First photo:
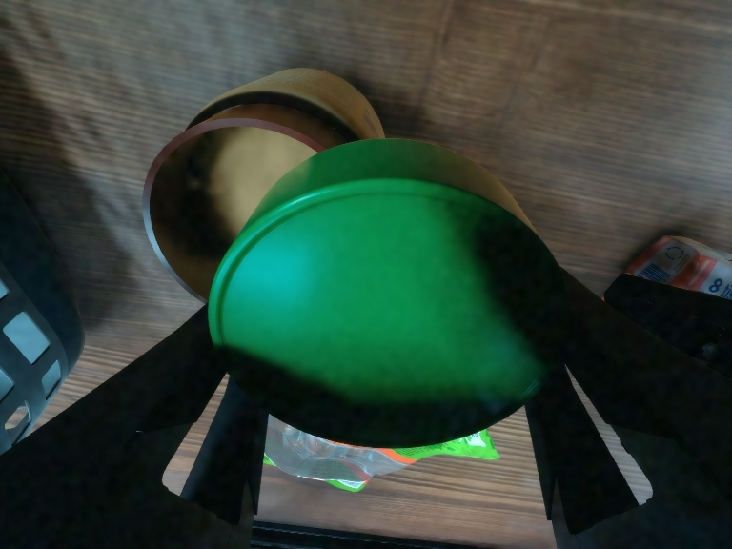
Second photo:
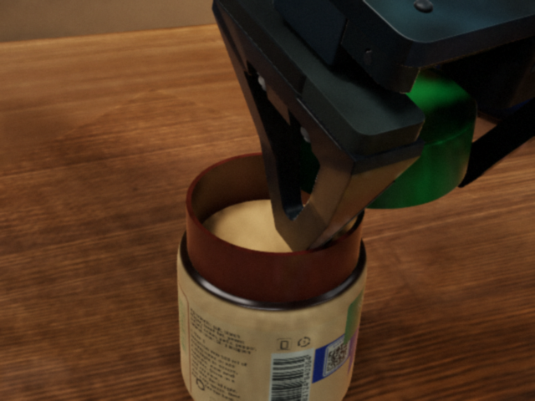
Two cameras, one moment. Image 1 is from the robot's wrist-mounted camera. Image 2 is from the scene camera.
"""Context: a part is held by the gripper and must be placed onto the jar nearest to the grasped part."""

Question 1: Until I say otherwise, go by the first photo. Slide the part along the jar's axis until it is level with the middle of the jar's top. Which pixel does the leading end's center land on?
(384, 257)

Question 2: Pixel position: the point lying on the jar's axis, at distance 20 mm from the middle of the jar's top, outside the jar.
(234, 286)

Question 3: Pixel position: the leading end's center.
(384, 285)

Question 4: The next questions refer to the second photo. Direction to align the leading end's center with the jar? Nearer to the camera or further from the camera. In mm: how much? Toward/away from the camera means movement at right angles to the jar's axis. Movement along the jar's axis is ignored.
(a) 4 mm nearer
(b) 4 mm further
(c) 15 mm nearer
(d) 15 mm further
c

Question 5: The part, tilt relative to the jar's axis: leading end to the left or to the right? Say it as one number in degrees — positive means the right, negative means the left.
0.8

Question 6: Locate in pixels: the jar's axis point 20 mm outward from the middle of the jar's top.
(278, 147)

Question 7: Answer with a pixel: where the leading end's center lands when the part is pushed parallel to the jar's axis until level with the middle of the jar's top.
(362, 182)

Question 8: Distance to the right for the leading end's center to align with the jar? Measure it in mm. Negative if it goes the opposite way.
-29

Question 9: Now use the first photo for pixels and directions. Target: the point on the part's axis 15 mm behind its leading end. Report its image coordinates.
(384, 328)

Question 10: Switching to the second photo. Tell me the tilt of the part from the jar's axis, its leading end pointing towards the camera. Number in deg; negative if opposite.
-0.3

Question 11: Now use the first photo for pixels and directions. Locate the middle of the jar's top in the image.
(260, 240)

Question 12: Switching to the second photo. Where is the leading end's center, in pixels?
(366, 151)

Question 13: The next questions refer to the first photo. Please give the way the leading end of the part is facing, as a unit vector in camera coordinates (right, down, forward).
[0.05, -0.56, 0.83]

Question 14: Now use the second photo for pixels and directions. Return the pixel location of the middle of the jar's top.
(275, 198)
